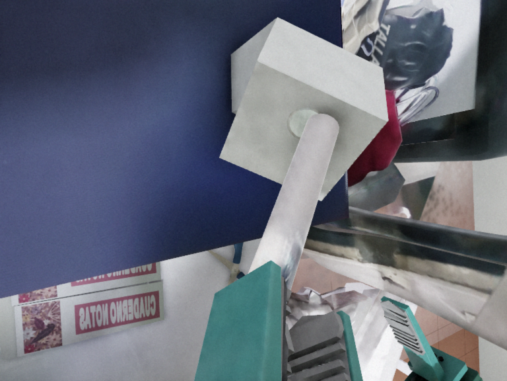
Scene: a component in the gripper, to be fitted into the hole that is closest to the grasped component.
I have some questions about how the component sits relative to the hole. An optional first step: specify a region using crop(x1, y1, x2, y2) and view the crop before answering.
crop(260, 80, 400, 220)
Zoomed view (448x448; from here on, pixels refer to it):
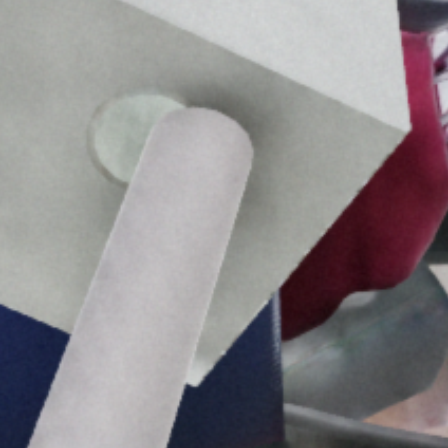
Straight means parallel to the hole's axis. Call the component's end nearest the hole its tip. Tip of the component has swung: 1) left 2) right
2
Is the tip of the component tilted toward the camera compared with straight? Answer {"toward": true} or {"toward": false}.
{"toward": true}
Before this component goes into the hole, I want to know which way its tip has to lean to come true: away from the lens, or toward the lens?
Away from the lens
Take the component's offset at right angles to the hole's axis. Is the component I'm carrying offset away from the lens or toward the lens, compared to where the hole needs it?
It's offset toward the lens.
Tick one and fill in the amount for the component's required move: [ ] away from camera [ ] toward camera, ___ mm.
Away from camera, 3.0 mm
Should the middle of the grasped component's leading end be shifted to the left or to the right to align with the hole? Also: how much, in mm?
left, 7.9 mm
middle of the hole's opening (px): (148, 142)
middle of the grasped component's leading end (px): (200, 148)
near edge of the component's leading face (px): (206, 107)
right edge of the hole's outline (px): (204, 149)
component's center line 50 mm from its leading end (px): (109, 413)
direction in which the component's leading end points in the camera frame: [0.34, -0.77, 0.54]
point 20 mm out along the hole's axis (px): (134, 220)
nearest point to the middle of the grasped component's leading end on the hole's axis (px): (145, 158)
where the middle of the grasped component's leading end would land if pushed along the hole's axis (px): (202, 132)
